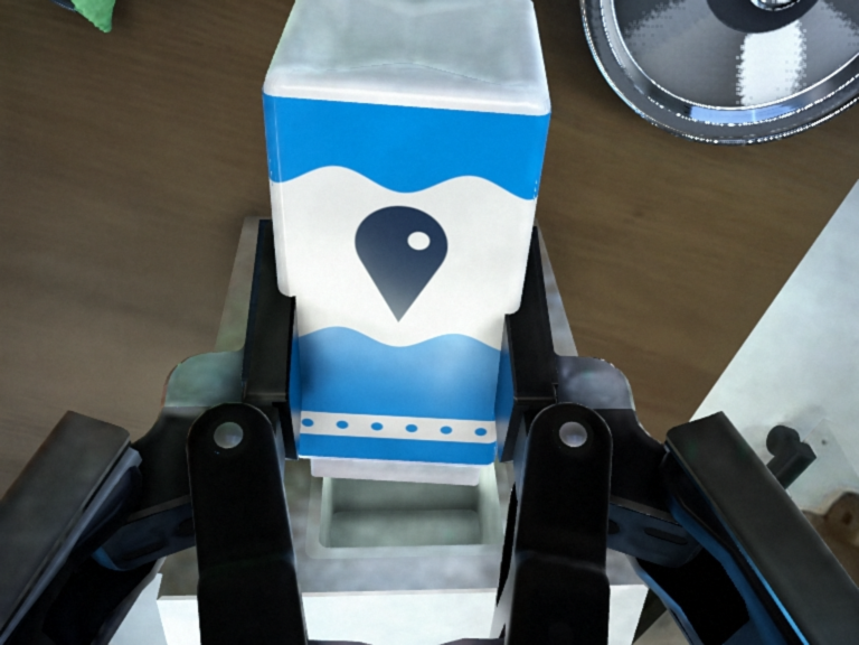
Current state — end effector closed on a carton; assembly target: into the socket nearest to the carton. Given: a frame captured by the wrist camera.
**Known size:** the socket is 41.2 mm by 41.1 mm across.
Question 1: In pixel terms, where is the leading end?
[394, 478]
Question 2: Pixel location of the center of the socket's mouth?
[409, 476]
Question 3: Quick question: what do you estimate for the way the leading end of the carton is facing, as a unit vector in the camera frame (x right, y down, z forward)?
[-0.05, 0.75, 0.66]
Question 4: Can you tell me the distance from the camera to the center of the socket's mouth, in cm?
20.8 cm
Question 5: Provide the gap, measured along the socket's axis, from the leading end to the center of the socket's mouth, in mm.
4 mm
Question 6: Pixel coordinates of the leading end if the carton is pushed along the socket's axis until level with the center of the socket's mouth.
[394, 490]
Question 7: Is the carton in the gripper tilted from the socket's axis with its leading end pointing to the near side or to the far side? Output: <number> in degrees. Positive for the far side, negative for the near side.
4
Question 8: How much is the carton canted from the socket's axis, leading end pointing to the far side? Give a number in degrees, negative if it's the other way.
4
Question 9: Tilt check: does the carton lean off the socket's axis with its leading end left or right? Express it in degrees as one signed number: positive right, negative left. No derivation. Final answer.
-1
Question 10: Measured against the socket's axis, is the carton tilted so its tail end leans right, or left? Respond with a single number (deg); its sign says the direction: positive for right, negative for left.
1
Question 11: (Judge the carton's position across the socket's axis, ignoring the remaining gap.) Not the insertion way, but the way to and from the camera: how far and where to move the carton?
5 mm farther from the camera
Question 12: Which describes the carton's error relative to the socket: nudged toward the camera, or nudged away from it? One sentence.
It's nudged toward the camera.
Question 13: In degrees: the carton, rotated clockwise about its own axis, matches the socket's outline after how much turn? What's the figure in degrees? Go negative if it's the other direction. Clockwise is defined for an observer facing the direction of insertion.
-5
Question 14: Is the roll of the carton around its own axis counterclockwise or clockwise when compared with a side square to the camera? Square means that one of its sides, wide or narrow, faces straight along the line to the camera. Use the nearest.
Clockwise
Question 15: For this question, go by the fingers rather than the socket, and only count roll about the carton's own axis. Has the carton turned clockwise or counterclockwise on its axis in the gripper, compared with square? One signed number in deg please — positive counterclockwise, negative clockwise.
-5
